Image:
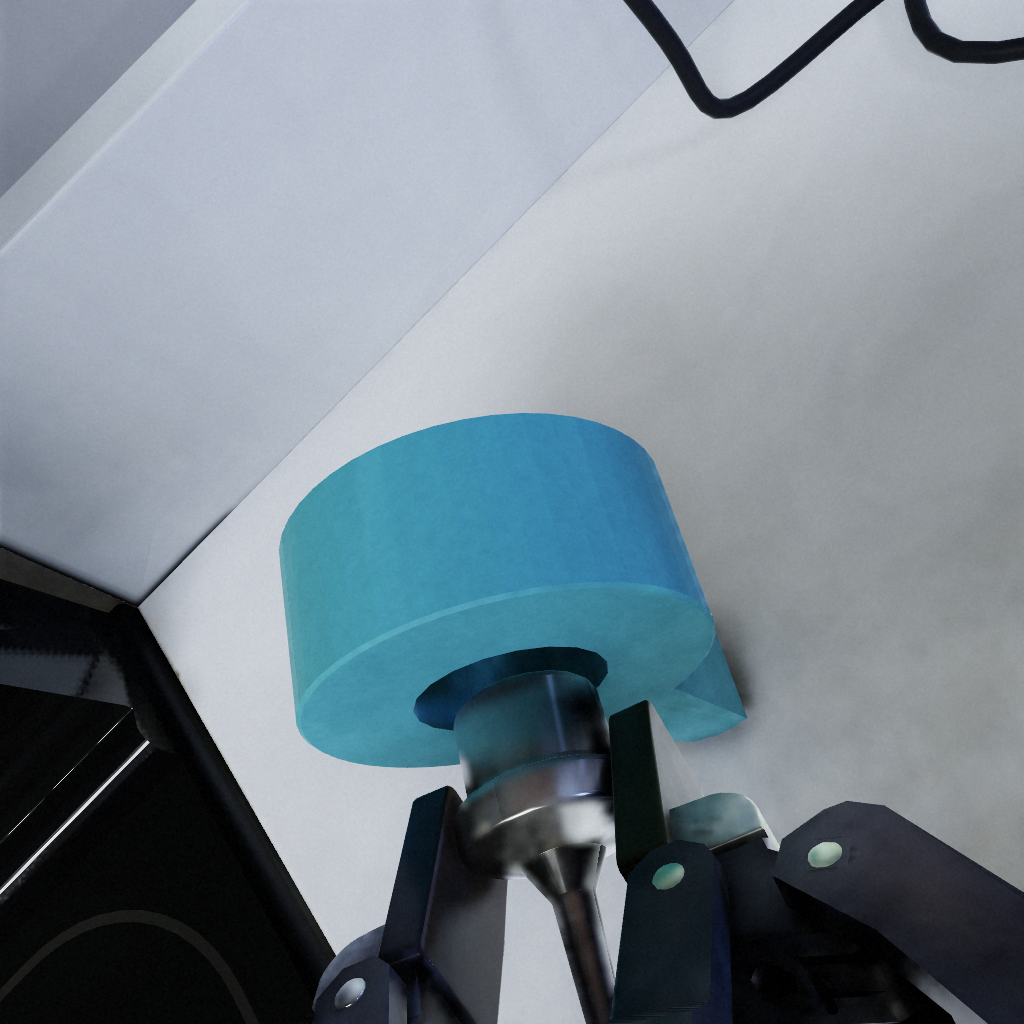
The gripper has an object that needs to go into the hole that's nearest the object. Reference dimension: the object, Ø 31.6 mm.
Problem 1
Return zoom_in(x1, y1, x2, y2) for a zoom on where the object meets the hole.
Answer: zoom_in(230, 454, 800, 1024)
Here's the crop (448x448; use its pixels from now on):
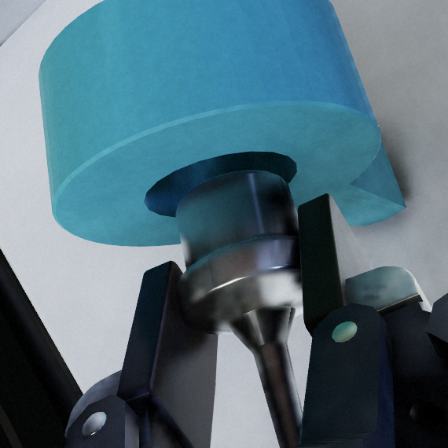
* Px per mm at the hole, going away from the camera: 1.6
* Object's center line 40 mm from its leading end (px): (279, 385)
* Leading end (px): (231, 198)

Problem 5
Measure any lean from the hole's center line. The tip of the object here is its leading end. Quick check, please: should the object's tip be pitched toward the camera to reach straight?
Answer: Yes

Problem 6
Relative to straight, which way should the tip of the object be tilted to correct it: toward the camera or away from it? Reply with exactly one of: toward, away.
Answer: toward
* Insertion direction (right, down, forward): [-0.22, -0.83, 0.52]
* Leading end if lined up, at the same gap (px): (223, 196)

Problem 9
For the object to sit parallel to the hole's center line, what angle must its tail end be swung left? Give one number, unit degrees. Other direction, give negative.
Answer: +1

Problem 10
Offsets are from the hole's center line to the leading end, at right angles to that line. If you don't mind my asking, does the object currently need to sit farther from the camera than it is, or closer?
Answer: closer

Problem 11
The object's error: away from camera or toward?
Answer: Away from the camera.
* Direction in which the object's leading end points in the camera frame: [-0.22, -0.75, 0.62]
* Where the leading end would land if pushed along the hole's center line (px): (229, 189)
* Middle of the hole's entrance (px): (221, 186)
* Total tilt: 7 degrees
